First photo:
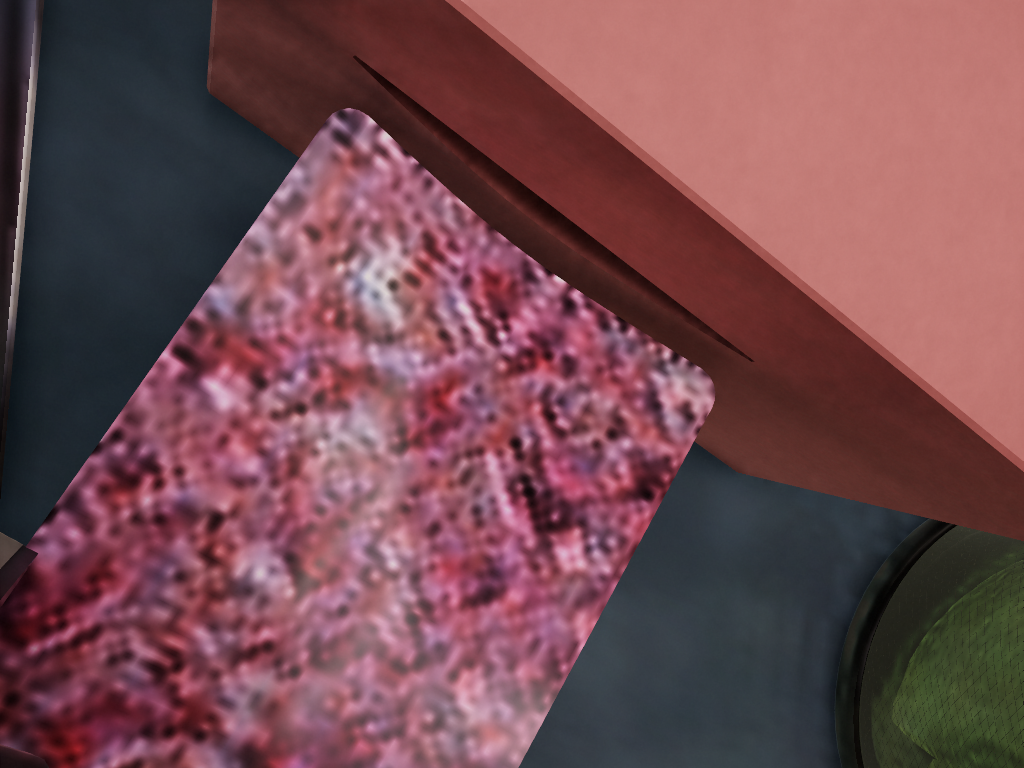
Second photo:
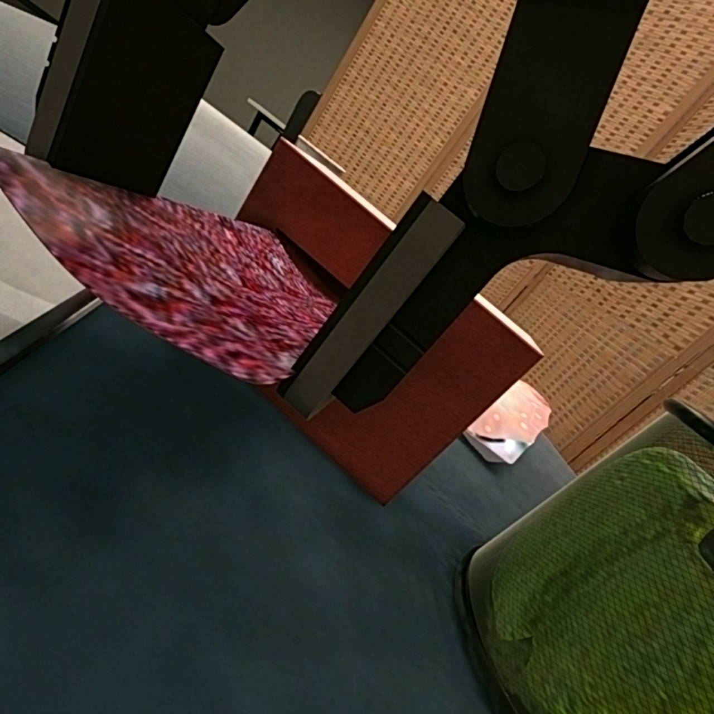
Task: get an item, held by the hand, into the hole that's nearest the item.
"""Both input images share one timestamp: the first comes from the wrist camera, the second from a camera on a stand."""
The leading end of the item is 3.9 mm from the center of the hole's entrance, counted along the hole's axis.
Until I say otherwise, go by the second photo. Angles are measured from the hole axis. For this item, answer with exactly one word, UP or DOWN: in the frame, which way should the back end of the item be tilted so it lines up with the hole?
DOWN

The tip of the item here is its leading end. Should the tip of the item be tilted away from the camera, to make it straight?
No
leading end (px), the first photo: (538, 252)
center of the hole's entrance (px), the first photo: (556, 224)
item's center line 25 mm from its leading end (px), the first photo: (426, 434)
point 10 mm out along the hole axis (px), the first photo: (510, 294)
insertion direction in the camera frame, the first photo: [0.53, -0.84, 0.14]
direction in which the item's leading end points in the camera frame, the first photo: [0.50, -0.84, 0.21]
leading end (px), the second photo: (324, 288)
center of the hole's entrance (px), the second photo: (328, 286)
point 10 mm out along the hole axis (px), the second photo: (317, 287)
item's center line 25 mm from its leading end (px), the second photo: (294, 286)
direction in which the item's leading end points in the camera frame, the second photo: [0.26, -0.15, 0.95]
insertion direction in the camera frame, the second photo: [0.31, -0.21, 0.93]
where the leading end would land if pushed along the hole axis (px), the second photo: (328, 287)
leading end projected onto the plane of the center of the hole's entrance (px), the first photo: (555, 224)
